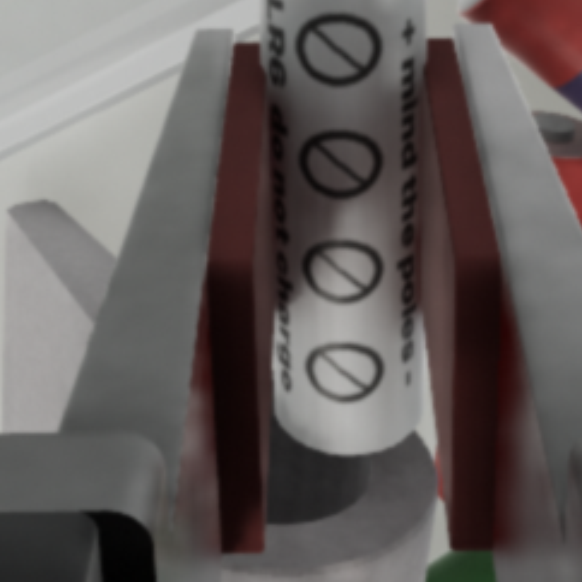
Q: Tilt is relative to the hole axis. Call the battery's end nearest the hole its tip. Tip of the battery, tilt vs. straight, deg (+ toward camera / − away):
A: -2°

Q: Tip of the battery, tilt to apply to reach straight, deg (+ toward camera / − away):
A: 2°

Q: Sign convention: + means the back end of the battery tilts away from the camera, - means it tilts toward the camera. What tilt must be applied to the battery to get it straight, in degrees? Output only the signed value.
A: +2

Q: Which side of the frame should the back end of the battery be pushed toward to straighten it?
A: Right

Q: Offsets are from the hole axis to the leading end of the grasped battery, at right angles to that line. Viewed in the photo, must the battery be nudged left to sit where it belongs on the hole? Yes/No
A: Yes

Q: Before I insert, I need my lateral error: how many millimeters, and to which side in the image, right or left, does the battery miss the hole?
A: 7.2 mm, right

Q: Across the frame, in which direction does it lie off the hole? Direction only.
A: right
